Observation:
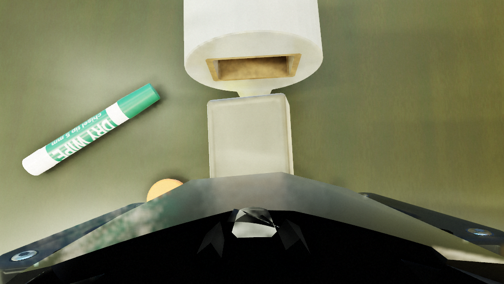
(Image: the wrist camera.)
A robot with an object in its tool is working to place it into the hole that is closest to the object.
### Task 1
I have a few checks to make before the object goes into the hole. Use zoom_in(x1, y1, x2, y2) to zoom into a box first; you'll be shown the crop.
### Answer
zoom_in(170, 10, 330, 170)
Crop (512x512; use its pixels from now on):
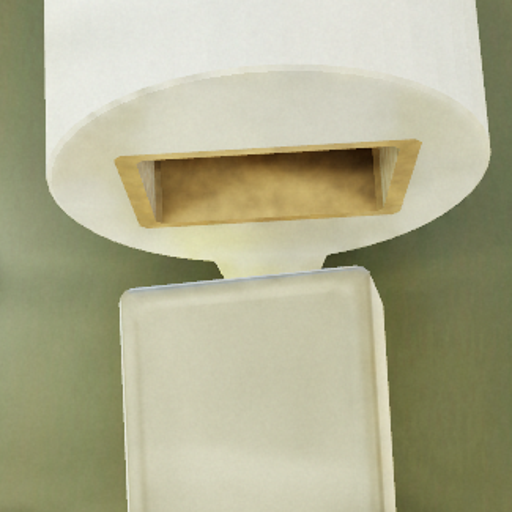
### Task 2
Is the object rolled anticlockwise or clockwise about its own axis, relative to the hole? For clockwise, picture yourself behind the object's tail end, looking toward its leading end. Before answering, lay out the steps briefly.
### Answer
Across its leading end, its midline runs from [143, 302] to [375, 280]
Matched to the hole, that would run from [137, 298] to [375, 285]
So it's rolled about 11° anticlockwise
Final answer: Anticlockwise
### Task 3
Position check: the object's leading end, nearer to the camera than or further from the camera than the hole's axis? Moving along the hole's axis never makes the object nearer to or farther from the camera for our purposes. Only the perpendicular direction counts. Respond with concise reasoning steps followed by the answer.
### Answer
Leading end at [256, 291], hole at [268, 187]
Gap along the axis ≈ 19.8 mm
Pushed straight in, it lands at [251, 194]
Its miss has a component of 5.5 px further from the camera
Scale that way ≈ 2.17 px/mm
Offset = 5.5 / 2.17 = 2.5 mm
Final answer: Further
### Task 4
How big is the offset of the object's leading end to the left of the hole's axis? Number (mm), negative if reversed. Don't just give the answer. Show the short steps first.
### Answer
Leading end at [256, 291], hole at [268, 187]
Gap along the axis ≈ 19.8 mm
Pushed straight in, it lands at [251, 194]
Its miss has a component of 17.9 px to the left
Scale that way ≈ 5.16 px/mm
Offset = 17.9 / 5.16 = 3.5 mm
Final answer: 3.5
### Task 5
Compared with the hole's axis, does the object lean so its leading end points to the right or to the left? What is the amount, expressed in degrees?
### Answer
0°
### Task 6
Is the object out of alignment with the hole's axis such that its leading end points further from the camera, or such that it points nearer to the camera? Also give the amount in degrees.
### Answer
6° nearer
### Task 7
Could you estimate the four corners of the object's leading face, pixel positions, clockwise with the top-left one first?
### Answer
[117, 288], [368, 262], [381, 294], [165, 315]
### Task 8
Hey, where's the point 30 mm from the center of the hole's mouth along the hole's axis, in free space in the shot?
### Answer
[277, 338]
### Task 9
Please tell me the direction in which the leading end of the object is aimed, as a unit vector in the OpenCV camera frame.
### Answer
[-0.05, -1.00, 0.07]
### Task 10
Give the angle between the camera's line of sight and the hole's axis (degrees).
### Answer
66
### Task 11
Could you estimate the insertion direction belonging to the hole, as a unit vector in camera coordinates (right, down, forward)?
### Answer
[-0.05, -0.98, 0.17]
